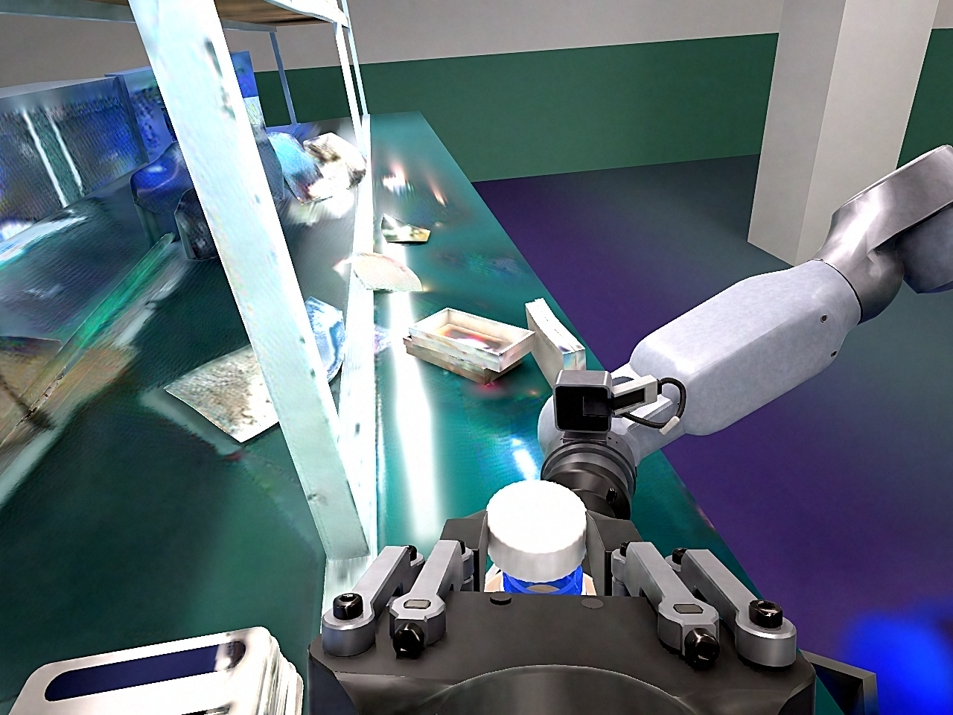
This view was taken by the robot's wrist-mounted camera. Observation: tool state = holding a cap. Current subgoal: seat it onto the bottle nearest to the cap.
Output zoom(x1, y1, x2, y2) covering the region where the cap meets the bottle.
zoom(450, 490, 640, 680)
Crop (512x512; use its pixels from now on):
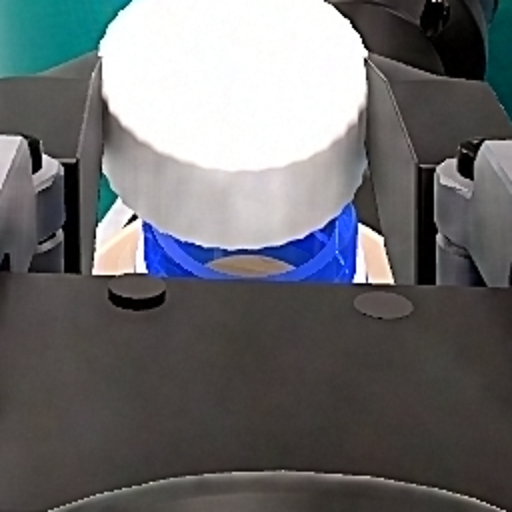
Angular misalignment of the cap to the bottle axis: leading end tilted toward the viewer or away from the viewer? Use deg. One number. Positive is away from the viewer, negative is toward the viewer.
1
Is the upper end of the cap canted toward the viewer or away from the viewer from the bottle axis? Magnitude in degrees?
toward, 1 degree
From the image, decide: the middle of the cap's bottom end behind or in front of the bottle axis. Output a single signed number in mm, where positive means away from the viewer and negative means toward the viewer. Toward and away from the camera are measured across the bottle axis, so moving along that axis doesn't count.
-8.6
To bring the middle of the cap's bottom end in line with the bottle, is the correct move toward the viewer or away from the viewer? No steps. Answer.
away
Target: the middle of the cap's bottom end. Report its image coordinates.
[231, 142]
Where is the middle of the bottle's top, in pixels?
[249, 205]
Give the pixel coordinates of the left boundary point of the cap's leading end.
[97, 138]
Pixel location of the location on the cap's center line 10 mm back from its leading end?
[232, 88]
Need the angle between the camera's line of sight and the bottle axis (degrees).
43 degrees
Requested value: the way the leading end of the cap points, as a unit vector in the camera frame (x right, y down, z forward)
[0.04, 0.87, 0.48]
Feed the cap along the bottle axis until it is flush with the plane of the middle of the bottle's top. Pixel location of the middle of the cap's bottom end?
[233, 251]
